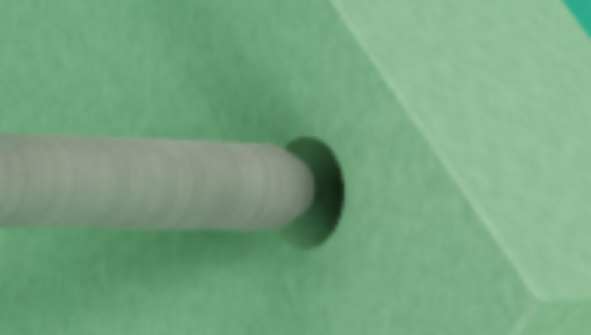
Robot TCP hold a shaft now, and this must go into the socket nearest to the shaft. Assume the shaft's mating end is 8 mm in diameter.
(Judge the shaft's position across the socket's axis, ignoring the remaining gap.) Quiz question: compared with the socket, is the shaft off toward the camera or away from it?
Toward it

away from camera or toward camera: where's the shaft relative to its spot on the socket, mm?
toward camera, 0.6 mm

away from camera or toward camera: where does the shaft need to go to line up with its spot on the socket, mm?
away from camera, 0.6 mm

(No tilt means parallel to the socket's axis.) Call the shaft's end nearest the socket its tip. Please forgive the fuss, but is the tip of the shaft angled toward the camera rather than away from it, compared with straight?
No
